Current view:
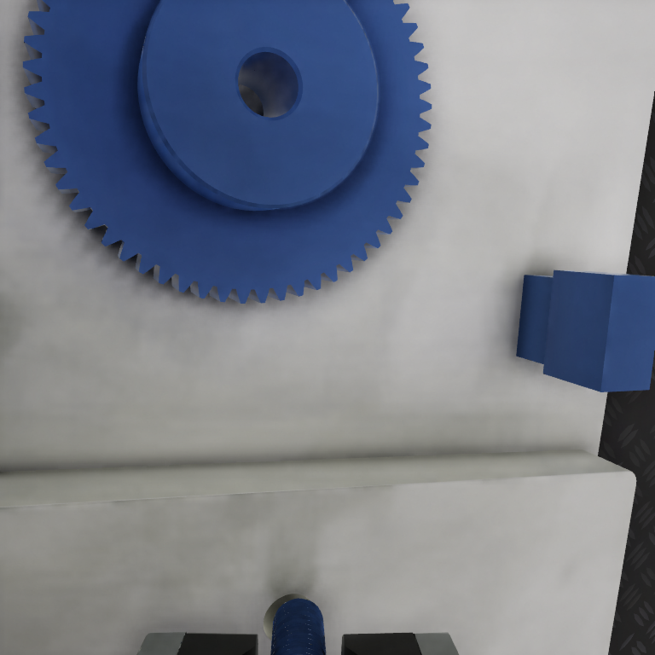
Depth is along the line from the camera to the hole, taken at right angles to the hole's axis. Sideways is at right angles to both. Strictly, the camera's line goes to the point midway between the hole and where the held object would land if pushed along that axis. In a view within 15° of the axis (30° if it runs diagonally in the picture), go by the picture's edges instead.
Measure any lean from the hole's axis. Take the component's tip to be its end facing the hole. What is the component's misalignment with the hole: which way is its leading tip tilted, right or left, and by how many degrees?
Right, 13 degrees
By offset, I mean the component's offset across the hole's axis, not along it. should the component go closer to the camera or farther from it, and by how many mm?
farther from the camera, 2 mm
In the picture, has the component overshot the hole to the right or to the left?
It has overshot to the right.
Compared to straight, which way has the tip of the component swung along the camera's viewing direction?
Away from the camera
